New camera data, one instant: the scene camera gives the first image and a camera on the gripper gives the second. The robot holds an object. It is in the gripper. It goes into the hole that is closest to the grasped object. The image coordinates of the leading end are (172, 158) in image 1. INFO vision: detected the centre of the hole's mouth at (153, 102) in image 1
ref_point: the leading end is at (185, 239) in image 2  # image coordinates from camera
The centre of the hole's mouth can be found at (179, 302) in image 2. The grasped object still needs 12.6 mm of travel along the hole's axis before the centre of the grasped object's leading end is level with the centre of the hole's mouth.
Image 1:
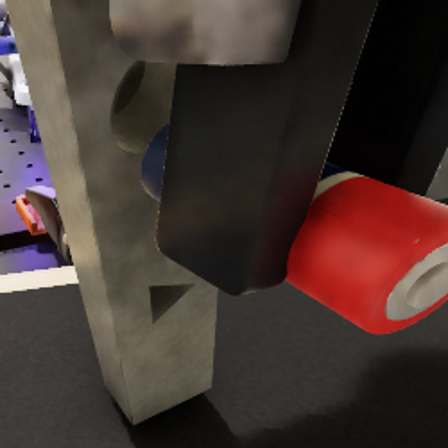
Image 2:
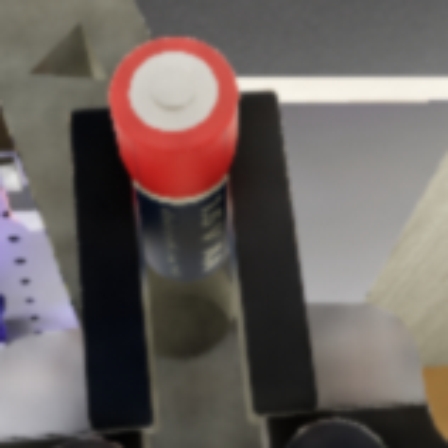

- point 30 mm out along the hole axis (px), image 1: (256, 164)
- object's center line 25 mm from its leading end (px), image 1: (269, 205)
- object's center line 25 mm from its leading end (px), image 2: (180, 177)
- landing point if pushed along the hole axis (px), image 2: (189, 271)
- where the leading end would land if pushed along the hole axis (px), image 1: (138, 133)

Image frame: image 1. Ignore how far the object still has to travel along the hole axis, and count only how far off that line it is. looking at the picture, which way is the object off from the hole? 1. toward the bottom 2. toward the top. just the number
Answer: 1

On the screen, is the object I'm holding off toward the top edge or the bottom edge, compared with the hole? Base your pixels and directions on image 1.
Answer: bottom

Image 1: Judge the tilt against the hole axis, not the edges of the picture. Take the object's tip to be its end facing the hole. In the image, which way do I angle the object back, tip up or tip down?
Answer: Tip up

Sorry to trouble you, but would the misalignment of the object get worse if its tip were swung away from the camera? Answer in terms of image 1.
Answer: Yes

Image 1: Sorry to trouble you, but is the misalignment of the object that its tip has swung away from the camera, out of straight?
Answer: Yes

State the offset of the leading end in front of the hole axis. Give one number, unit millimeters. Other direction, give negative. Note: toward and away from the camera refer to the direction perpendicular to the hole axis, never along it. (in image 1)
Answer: -1.0

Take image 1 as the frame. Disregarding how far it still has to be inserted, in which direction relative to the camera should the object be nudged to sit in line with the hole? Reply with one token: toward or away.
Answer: toward
